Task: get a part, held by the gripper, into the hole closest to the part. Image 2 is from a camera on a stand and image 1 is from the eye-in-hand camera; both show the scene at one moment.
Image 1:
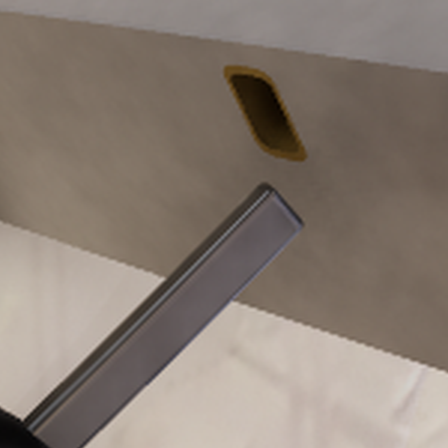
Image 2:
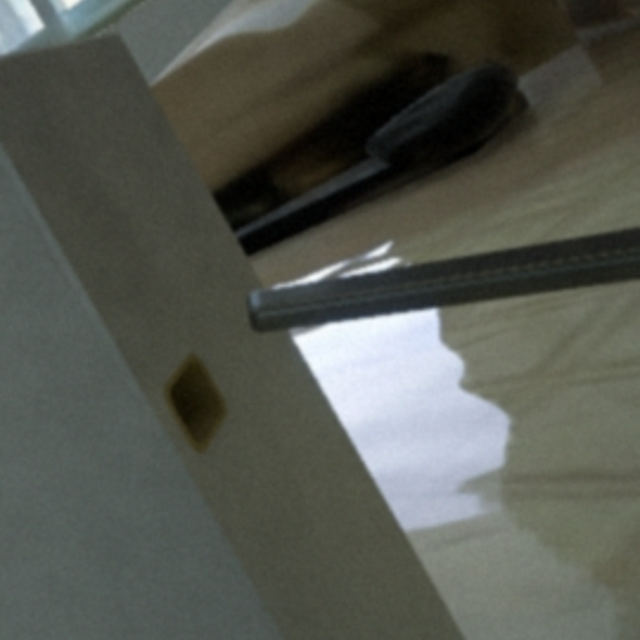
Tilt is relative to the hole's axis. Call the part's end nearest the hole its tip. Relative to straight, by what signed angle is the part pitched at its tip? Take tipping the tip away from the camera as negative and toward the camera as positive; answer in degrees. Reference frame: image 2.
+17°
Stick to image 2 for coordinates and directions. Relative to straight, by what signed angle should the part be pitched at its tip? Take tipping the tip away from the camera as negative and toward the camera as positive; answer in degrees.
-17°
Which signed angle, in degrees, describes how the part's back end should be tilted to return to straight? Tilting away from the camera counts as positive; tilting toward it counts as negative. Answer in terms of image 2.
-17°
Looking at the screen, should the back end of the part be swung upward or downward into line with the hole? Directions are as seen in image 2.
upward
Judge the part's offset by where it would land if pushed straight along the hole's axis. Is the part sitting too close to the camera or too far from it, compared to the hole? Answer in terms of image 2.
Too far
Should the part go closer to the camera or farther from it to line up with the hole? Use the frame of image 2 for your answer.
Closer
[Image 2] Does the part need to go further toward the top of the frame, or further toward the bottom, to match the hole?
Further toward the bottom
